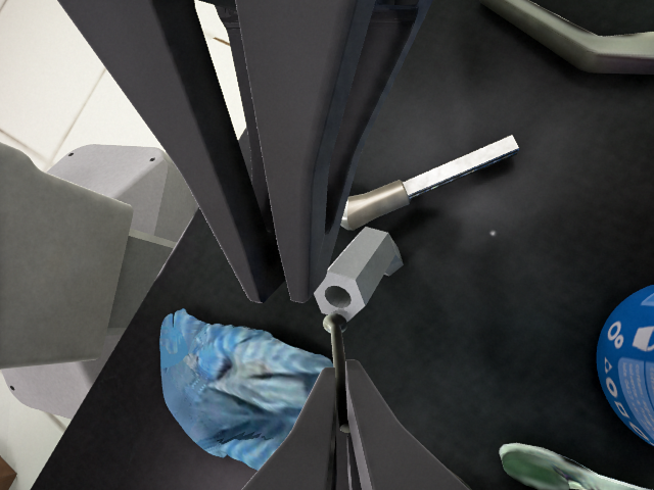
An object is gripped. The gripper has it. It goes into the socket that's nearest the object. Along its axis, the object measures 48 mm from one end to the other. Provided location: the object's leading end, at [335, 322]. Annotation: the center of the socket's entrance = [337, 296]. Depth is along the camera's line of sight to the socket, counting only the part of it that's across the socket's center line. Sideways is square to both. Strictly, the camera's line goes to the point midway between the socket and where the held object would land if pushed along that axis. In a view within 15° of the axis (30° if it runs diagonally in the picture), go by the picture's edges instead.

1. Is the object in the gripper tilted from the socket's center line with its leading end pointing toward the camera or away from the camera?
away
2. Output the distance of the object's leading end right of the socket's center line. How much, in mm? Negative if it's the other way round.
4.1
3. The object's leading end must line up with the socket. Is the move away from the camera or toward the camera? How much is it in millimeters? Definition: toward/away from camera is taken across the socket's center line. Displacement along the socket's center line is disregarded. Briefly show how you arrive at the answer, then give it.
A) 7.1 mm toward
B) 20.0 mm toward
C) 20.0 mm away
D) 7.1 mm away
Leading end at [335, 322], socket at [337, 296]
Gap along the axis ≈ 2.8 mm
Pushed straight in, it lands at [338, 317]
Its miss has a component of 17.0 px away from the camera
Scale that way ≈ 2.41 px/mm
Offset = 17.0 / 2.41 = 7.1 mm
Answer: A
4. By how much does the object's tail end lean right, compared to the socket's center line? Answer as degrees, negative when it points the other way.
17
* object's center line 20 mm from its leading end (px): [336, 357]
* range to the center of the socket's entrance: 14.3 cm
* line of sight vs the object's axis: 30°
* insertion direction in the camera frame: [0.36, -0.37, 0.85]
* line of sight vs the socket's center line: 36°
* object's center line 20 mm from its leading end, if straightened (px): [311, 358]
